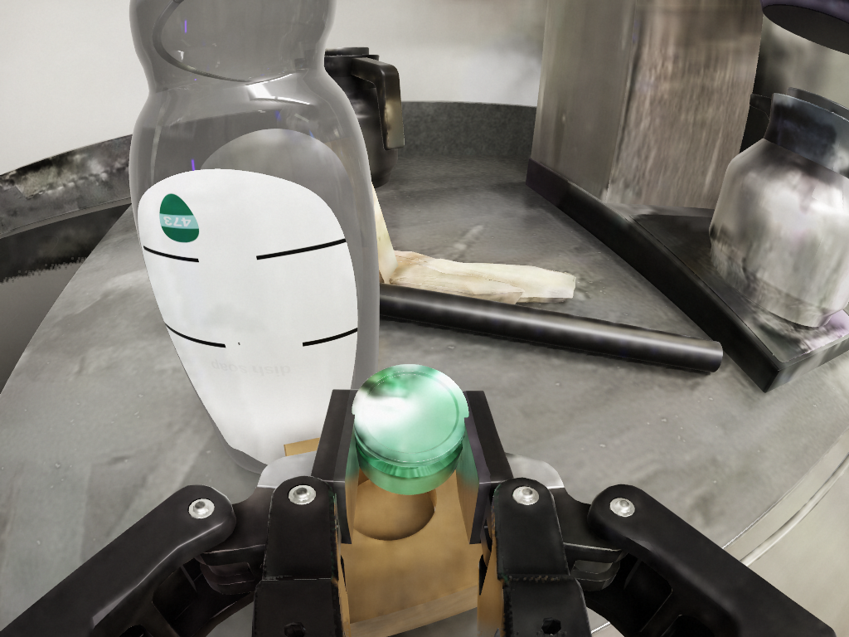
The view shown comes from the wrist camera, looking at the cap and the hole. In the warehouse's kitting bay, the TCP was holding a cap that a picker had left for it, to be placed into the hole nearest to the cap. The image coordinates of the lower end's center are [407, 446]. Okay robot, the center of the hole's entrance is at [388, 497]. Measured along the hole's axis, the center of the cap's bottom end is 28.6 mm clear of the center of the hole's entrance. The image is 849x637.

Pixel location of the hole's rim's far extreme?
[387, 458]
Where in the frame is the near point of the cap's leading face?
[409, 495]
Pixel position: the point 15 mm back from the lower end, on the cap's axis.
[409, 419]
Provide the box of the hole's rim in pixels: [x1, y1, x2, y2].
[339, 458, 436, 540]
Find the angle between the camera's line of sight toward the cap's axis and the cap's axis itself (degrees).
27°
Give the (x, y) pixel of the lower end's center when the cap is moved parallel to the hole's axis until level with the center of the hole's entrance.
[407, 495]
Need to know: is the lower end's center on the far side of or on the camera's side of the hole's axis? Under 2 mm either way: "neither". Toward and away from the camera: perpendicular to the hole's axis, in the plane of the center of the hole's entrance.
neither
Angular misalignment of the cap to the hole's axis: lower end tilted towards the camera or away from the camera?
Away
